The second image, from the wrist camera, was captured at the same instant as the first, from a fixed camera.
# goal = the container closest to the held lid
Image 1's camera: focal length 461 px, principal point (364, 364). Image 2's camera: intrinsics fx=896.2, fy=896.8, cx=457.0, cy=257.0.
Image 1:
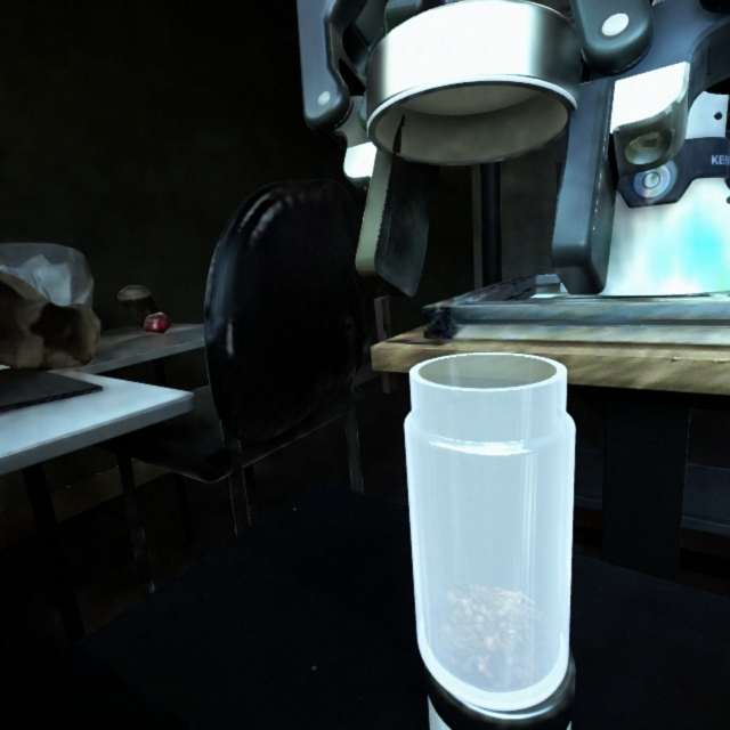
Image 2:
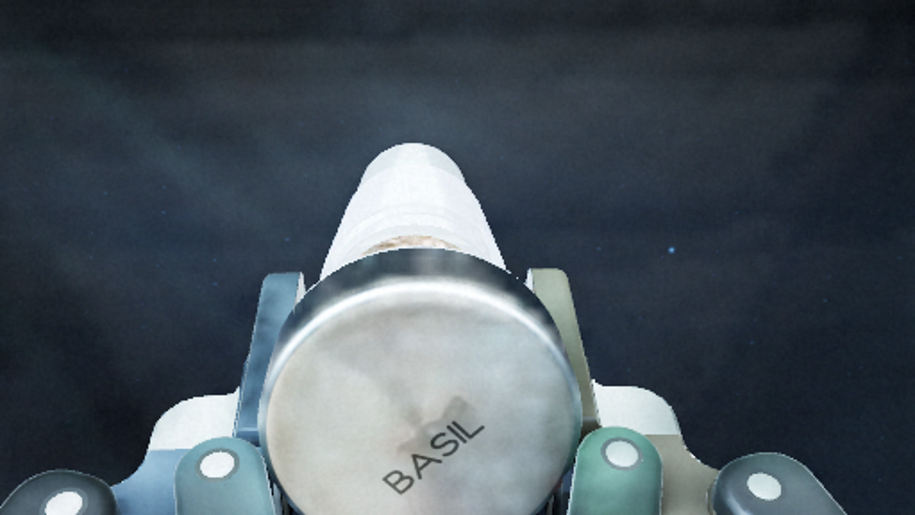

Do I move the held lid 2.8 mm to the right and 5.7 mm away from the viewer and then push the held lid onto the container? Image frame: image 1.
Not yet. Tilt the held lid's rear end 2.8° to the left and 8.5° toward the viewer, pivoting on its leading end. Then make that move, and push it straight on.
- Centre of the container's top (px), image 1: (484, 368)
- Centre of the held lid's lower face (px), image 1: (467, 132)
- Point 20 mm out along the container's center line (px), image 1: (483, 289)
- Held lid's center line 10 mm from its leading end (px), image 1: (468, 83)
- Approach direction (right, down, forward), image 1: [0.08, 0.97, 0.22]
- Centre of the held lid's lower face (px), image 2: (419, 381)
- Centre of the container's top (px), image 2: (414, 314)
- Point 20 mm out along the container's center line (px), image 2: (415, 345)
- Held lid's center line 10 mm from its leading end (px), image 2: (421, 418)
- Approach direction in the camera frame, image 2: [-0.05, -0.23, 0.97]
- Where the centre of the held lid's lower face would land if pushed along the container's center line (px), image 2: (416, 285)
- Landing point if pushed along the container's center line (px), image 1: (473, 374)
